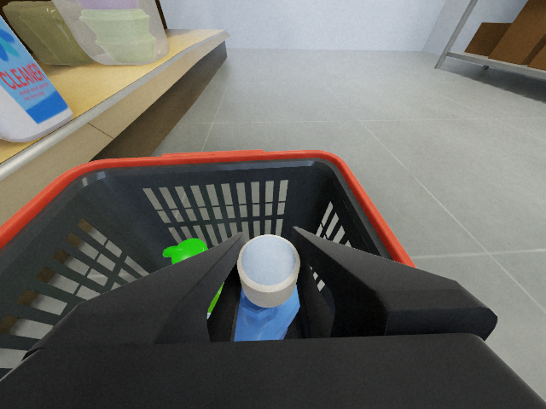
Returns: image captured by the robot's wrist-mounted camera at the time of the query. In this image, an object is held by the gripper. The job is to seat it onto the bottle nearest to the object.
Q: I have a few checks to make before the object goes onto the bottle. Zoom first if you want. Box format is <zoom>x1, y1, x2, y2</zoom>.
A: <zoom>220, 240, 320, 340</zoom>
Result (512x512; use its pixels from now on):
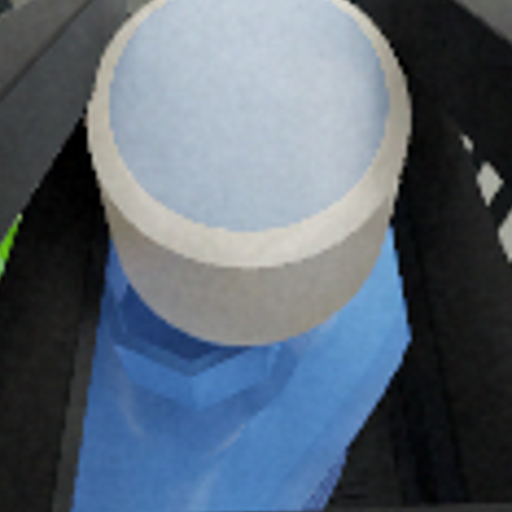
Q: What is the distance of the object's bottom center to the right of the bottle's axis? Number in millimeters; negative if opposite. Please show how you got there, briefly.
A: Bottom at [249, 196], bottle at [194, 257]
Gap along the axis ≈ 13.9 mm
Pushed straight on, it lands at [250, 240]
Its miss has a component of 57.5 px to the right
Scale that way ≈ 8.55 px/mm
Offset = 57.5 / 8.55 = 6.7 mm
So: 6.7
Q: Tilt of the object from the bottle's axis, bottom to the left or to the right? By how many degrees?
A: left, 1 degree
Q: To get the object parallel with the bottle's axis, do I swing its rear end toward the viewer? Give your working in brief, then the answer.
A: Bottom at [249, 196]
20 mm back along its center line: [248, 99]
If it were straight, that would be at [248, 113]
The difference has a component of 14.5 px away from the viewer
At about 10.34 px/mm, that's 14.5 / 10.34 = 1.4 mm
Its rear end leans asin(1.4 / 20) = 4° that way, so its bottom points toward the viewer
So: yes
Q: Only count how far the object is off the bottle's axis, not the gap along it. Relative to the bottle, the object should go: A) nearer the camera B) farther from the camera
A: A
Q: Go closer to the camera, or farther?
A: Closer.
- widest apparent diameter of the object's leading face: 279 px
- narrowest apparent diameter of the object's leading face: 273 px
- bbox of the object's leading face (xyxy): [110, 74, 388, 348]
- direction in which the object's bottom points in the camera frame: [-0.01, 0.73, 0.68]
